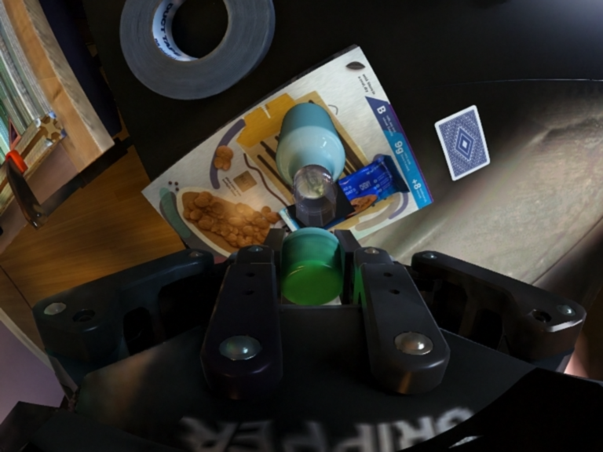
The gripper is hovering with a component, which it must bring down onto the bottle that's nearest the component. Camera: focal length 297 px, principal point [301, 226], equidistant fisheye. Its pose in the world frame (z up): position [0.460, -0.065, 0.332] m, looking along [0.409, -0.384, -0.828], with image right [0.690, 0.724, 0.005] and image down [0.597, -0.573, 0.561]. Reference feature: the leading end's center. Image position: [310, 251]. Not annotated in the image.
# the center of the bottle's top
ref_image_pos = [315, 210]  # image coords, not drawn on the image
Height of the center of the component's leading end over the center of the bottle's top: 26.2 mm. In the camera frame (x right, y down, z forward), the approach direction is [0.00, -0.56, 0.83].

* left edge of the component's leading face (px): [280, 252]
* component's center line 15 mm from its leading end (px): [311, 277]
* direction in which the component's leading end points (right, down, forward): [0.00, -0.60, 0.80]
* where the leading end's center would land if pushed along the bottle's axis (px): [309, 217]
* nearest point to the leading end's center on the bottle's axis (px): [318, 243]
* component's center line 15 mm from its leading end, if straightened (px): [311, 275]

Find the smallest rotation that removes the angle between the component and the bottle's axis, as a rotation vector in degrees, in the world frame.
[-2, -1, 0]

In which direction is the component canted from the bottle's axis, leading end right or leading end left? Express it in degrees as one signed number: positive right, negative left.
1

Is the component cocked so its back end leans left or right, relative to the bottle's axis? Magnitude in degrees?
1° left

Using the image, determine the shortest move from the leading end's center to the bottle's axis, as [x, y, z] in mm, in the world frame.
[-0.7, 5.2, 0.0]

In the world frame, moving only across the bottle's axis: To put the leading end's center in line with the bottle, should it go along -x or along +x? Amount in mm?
1 mm -x

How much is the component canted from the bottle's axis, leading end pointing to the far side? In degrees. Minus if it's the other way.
-3

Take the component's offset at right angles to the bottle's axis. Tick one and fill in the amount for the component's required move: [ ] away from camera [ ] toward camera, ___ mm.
Toward camera, 4 mm

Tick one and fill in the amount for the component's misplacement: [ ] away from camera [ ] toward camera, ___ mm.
Away from camera, 4 mm

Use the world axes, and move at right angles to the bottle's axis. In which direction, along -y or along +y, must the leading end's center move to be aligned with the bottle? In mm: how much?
5 mm +y
